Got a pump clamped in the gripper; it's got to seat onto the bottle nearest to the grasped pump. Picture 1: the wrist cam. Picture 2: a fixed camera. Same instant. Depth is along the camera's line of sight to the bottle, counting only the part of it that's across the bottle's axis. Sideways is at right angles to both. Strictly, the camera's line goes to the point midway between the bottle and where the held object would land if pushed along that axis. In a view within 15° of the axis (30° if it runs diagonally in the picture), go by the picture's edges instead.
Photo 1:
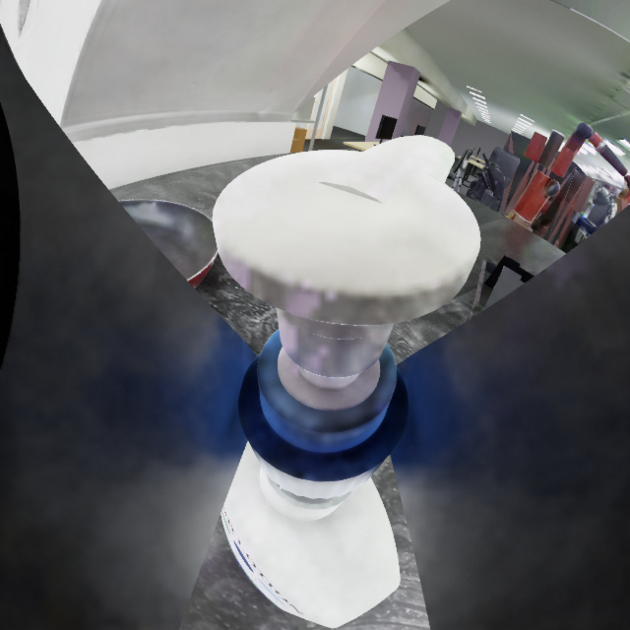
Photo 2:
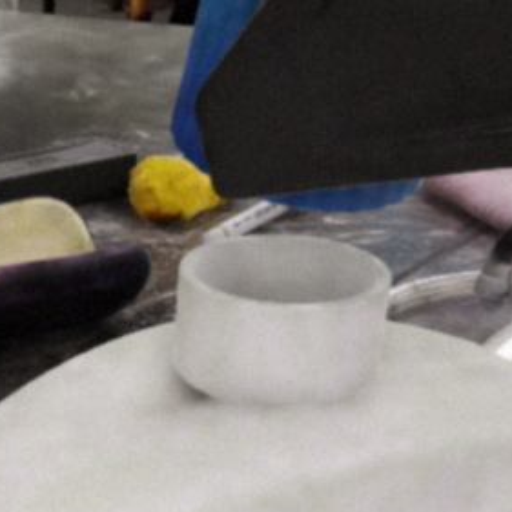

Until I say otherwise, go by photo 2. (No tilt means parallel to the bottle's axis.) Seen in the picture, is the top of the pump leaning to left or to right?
right
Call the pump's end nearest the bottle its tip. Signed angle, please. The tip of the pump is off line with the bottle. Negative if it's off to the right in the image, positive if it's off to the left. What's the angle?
10°
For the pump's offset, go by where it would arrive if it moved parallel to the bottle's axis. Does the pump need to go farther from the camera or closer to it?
Farther from the camera, by 2 mm.
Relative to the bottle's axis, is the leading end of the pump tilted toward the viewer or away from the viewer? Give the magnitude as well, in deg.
10° away
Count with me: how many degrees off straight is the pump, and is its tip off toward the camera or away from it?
10 degrees, away from the camera.
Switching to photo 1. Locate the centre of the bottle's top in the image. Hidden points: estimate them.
[312, 463]
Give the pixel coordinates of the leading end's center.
[320, 435]
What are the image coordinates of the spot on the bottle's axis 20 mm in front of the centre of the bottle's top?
[332, 427]
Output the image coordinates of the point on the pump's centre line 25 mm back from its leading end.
[327, 383]
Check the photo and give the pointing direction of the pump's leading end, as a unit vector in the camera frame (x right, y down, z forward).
[-0.03, 0.65, 0.76]
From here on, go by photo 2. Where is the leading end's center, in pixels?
[293, 150]
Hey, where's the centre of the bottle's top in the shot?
[283, 267]
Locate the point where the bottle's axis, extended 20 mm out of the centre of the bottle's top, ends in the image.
[299, 110]
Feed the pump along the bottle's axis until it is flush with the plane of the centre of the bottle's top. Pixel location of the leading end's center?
[280, 272]
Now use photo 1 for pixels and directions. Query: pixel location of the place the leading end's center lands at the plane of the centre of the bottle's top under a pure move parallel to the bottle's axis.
[306, 461]
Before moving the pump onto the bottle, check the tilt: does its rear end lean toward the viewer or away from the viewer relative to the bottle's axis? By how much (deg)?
13° toward
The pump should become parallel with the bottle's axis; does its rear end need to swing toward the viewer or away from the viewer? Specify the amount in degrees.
13° away
